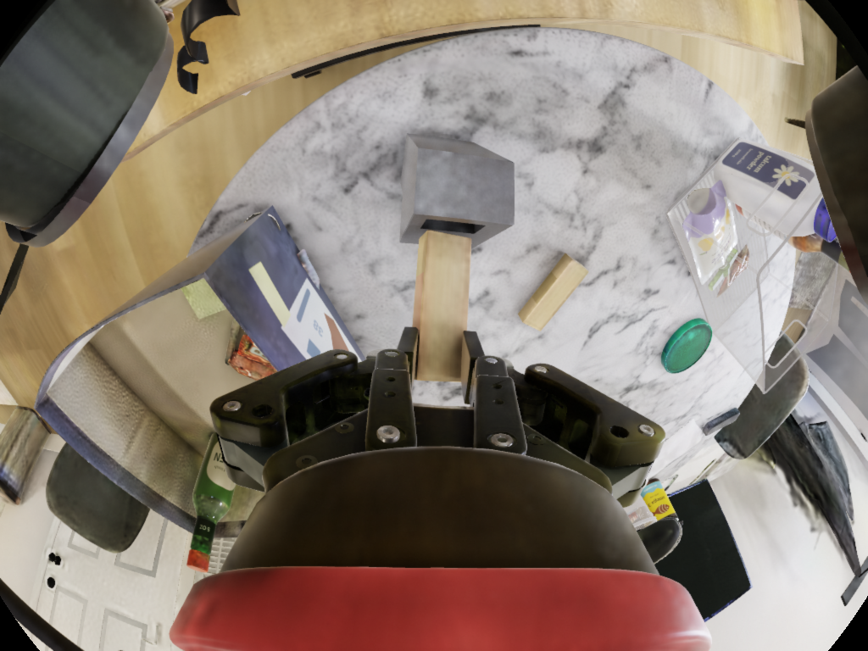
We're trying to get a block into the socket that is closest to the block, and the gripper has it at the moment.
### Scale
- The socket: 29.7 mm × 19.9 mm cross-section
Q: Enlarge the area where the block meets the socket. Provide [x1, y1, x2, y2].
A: [340, 130, 620, 410]
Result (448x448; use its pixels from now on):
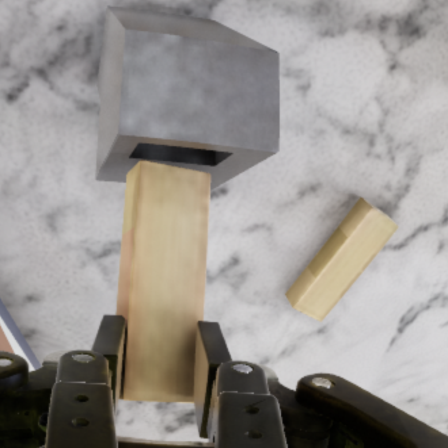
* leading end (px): (168, 172)
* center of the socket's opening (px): (179, 155)
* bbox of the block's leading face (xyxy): [126, 159, 211, 185]
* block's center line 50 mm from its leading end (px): (158, 323)
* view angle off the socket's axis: 76 degrees
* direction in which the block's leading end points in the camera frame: [0.07, -0.99, 0.10]
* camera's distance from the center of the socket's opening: 18.1 cm
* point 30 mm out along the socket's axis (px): (175, 248)
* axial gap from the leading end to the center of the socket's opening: 4.4 mm
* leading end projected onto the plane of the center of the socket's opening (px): (169, 160)
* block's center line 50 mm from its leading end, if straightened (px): (161, 324)

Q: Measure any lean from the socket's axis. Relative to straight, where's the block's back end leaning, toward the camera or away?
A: It's leaning toward the camera.

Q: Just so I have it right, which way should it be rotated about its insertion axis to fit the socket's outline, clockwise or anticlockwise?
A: Anticlockwise

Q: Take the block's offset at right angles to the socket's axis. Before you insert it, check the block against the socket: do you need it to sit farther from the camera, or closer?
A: Closer

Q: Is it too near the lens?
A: No

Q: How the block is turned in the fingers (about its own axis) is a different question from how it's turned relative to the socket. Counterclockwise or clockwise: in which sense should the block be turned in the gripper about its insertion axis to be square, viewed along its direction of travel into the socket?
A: Counterclockwise

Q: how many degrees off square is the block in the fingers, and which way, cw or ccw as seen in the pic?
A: 18° cw
